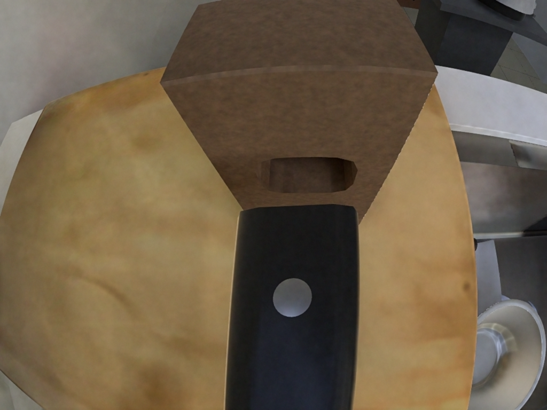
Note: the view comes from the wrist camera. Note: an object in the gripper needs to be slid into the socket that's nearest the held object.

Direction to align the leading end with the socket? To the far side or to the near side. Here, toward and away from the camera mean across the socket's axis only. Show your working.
Leading end at [298, 219], socket at [306, 177]
Gap along the axis ≈ 15.5 mm
Pushed straight in, it lands at [298, 160]
Its miss has a component of 17.0 px to the near side
Scale that way ≈ 1.78 px/mm
Offset = 17.0 / 1.78 = 9.6 mm
Answer: far side
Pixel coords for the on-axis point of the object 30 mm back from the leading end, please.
[293, 353]
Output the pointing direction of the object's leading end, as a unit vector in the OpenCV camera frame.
[0.05, -0.93, 0.36]
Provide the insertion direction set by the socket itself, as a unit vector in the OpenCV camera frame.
[0.05, -0.93, 0.35]
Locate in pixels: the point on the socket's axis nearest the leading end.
[306, 230]
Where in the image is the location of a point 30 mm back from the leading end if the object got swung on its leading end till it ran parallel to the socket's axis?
[293, 353]
